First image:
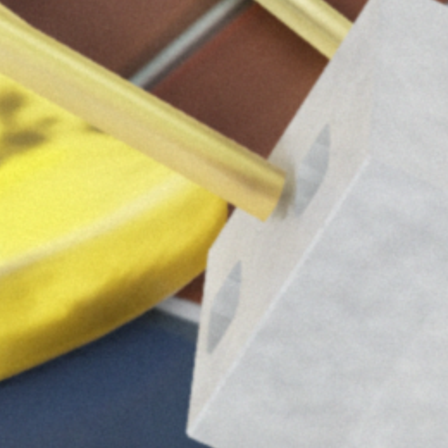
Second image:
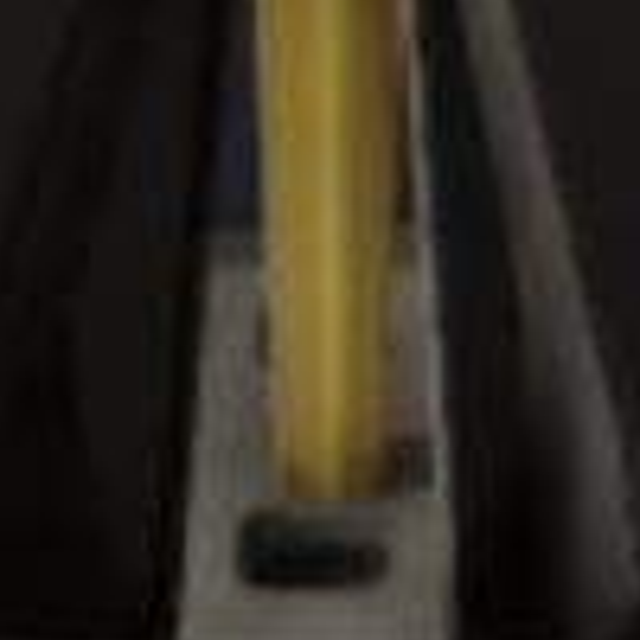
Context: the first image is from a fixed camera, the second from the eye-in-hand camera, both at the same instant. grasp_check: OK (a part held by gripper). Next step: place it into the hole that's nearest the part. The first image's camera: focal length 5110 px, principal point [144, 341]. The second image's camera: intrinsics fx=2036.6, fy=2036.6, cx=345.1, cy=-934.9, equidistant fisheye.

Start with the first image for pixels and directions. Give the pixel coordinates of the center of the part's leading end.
[275, 196]
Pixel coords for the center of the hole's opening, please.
[312, 170]
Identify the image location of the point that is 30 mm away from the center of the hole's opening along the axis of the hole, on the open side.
[115, 79]
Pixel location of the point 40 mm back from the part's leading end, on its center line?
[21, 53]
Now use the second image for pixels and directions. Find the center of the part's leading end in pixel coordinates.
[328, 478]
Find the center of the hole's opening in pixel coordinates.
[312, 547]
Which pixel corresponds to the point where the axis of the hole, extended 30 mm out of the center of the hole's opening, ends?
[272, 418]
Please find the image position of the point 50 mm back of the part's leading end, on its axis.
[325, 239]
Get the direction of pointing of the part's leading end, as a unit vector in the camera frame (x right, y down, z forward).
[0.00, 0.90, 0.44]
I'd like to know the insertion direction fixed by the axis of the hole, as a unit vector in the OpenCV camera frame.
[0.11, 0.91, 0.41]
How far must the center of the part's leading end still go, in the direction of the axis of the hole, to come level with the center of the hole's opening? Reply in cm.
0.2 cm
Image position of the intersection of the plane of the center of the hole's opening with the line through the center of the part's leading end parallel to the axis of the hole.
[330, 486]
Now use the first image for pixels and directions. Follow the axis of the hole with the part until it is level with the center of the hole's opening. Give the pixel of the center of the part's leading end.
[288, 202]
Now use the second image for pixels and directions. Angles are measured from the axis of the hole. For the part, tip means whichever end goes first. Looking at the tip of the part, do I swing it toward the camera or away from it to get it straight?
Toward
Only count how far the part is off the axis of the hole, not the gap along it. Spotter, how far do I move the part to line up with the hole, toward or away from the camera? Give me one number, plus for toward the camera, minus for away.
+6 mm
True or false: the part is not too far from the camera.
False
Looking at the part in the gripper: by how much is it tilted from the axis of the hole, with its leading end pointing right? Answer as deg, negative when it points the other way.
-5.5
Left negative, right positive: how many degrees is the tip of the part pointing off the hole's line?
-5.5°
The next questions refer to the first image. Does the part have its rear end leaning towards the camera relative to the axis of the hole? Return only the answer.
no
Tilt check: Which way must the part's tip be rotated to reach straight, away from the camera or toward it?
The tip must be rotated 4.5° away from the camera.
